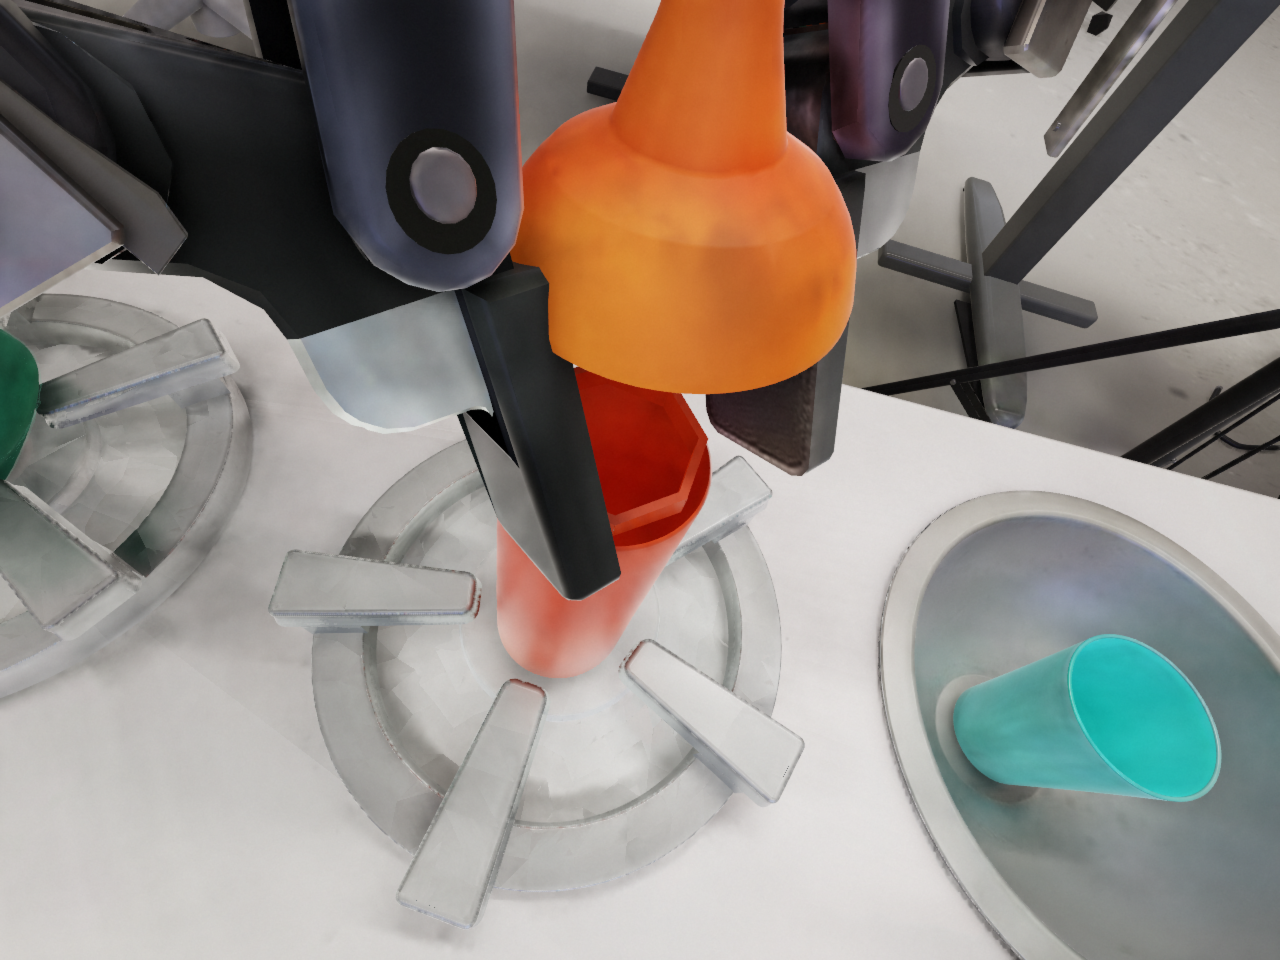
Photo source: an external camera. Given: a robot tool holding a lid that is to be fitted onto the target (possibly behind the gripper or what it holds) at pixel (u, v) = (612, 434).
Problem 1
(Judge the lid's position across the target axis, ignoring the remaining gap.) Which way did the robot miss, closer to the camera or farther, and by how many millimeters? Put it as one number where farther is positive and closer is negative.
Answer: -0.7 mm

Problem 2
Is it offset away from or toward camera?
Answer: Toward

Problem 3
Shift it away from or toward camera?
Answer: Away

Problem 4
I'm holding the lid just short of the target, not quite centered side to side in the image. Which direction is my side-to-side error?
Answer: Rightward.

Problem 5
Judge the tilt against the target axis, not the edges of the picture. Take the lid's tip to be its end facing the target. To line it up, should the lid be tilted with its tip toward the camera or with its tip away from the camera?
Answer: Tilt it 4° with its tip away from the camera.

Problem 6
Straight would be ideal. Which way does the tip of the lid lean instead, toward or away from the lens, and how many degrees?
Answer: Toward the lens, 4°

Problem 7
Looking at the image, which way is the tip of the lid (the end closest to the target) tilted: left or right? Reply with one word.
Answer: right

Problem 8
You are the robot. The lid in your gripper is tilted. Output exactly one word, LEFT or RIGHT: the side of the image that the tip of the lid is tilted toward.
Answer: RIGHT

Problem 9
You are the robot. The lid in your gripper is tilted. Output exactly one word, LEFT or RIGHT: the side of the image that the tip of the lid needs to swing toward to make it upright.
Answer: LEFT
